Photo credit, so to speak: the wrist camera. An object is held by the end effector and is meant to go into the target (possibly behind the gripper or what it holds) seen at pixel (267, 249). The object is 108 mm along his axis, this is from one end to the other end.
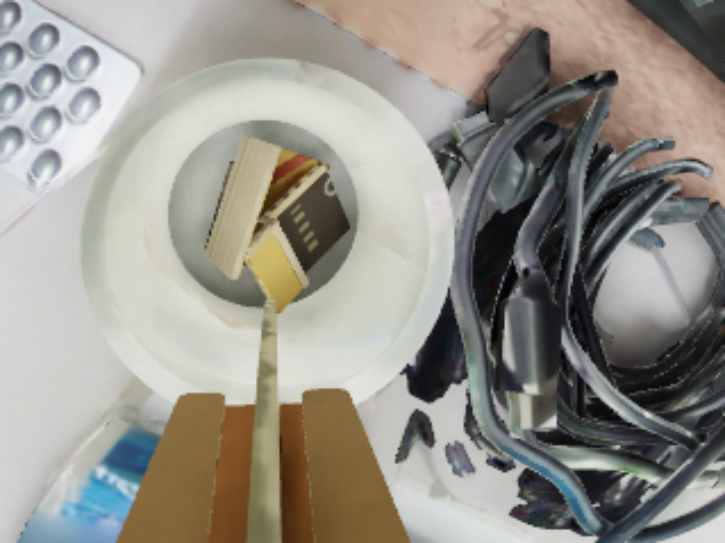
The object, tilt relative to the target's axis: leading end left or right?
right

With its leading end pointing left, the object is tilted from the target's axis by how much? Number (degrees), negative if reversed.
-1.7

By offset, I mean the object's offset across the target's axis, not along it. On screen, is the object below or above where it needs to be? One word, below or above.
below

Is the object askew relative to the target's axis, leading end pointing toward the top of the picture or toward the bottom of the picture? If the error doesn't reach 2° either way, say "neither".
neither
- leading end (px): (270, 301)
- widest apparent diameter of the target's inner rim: 362 px
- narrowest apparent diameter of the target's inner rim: 355 px
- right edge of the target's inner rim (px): (448, 249)
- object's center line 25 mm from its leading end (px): (269, 332)
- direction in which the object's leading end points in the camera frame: [-0.04, -0.28, 0.96]
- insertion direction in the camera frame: [-0.06, -0.30, 0.95]

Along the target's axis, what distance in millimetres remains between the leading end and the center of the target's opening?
Hard to tell from nearly end-on: roughly 3 to 19 mm. A side view would help.
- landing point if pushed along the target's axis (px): (269, 288)
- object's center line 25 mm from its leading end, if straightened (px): (274, 335)
